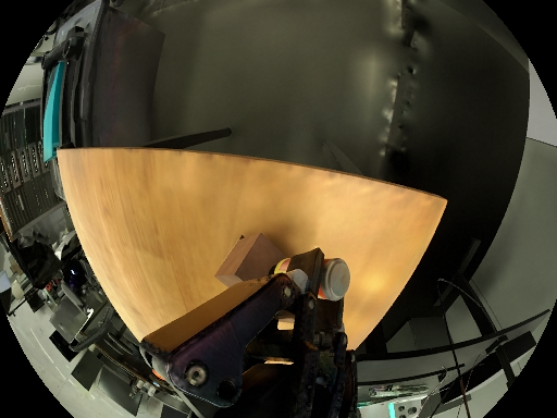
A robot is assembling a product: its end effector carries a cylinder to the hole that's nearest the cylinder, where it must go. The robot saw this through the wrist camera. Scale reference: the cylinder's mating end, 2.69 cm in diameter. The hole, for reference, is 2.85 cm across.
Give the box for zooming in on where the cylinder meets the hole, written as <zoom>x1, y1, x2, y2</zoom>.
<zoom>220, 190, 370, 340</zoom>
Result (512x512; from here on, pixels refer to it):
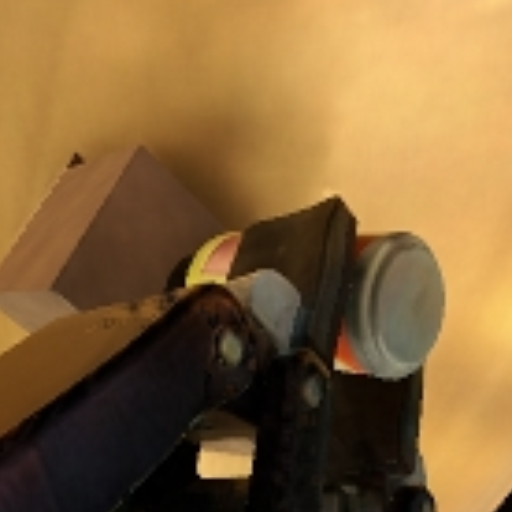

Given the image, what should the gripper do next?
Swing the cylinder's tail end 8.2° toward the top of the picture and 3.6° away from the viewer, pivoting on its leading end. Move the cylinder 3.7 mm toward the bottom of the picture and 3.6 mm away from the viewer. Then guide it straight in.
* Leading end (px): (228, 290)
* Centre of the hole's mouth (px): (208, 307)
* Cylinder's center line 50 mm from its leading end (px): (410, 306)
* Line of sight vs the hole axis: 42.6°
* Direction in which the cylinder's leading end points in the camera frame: [-0.62, 0.17, 0.76]
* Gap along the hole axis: 11.4 mm
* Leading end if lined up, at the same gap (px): (241, 305)
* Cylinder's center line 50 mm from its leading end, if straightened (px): (417, 265)
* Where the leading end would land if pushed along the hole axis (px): (196, 293)
